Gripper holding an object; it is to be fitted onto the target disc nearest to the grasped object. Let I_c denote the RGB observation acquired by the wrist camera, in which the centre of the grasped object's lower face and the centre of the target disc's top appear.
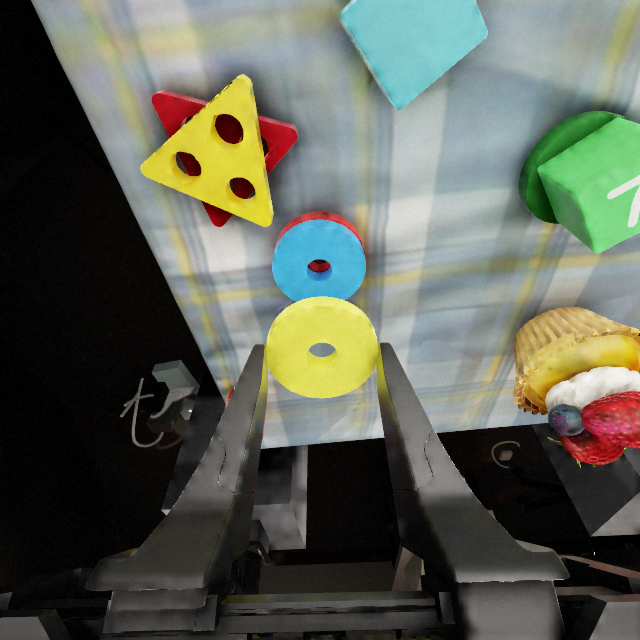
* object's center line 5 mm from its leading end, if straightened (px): (322, 353)
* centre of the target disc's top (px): (319, 270)
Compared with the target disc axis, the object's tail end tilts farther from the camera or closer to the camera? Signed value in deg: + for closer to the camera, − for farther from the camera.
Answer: 11
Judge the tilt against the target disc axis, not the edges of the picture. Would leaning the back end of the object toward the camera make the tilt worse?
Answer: Yes
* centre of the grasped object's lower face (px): (321, 344)
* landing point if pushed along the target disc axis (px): (320, 289)
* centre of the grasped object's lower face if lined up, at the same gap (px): (320, 324)
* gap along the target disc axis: 38.3 mm
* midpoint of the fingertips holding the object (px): (319, 347)
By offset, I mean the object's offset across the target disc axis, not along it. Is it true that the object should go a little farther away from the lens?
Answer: No
